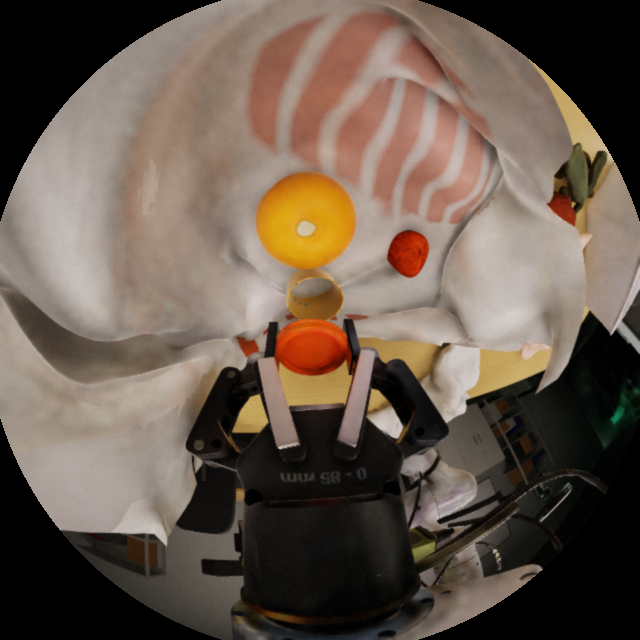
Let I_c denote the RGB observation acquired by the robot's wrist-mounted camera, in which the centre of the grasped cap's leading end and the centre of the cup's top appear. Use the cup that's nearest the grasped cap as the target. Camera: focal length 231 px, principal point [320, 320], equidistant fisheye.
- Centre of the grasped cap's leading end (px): [312, 346]
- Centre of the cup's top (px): [315, 301]
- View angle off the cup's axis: 35°
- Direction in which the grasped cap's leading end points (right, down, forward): [-0.04, -0.62, 0.79]
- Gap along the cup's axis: 34 mm
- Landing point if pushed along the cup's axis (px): [306, 317]
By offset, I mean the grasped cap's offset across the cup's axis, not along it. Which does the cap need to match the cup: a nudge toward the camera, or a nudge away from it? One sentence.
It needs a nudge toward the camera.
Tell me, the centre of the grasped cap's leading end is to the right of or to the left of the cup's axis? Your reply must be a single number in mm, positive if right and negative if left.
-10
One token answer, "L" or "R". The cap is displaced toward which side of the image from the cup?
L
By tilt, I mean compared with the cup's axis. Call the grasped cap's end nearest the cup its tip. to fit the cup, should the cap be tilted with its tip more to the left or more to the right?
left
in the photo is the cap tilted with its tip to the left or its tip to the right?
right
